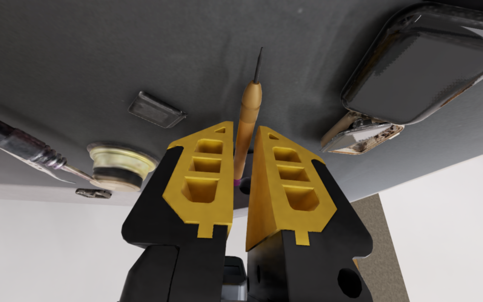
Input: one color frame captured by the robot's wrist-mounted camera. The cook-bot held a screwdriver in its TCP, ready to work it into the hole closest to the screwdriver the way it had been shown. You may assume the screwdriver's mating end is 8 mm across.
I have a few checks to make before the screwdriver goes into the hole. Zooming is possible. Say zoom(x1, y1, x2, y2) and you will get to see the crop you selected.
zoom(190, 130, 290, 230)
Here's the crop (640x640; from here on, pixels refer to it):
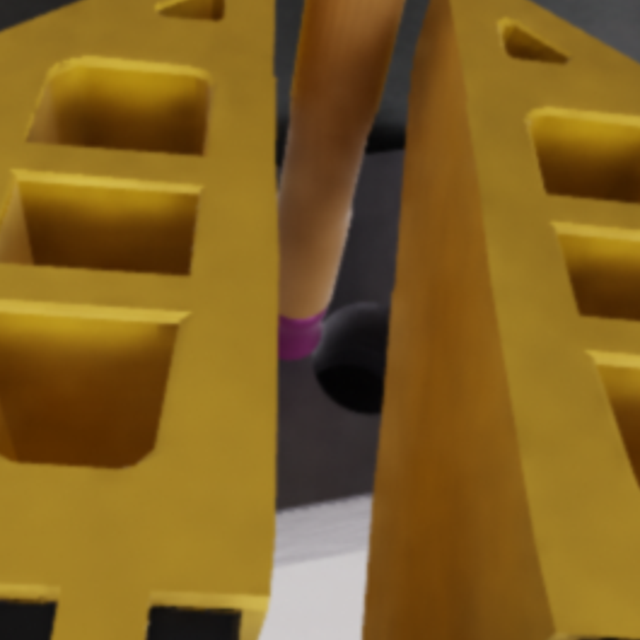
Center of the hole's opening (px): (369, 357)
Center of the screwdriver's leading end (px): (287, 333)
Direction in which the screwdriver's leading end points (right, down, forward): [-0.13, 0.63, 0.77]
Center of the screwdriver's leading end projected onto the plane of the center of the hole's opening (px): (286, 337)
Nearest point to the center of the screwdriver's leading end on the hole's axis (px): (370, 353)
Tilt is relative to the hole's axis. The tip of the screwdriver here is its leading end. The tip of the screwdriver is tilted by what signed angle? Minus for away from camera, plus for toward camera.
+13°
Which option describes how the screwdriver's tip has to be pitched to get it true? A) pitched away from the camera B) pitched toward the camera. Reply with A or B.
A
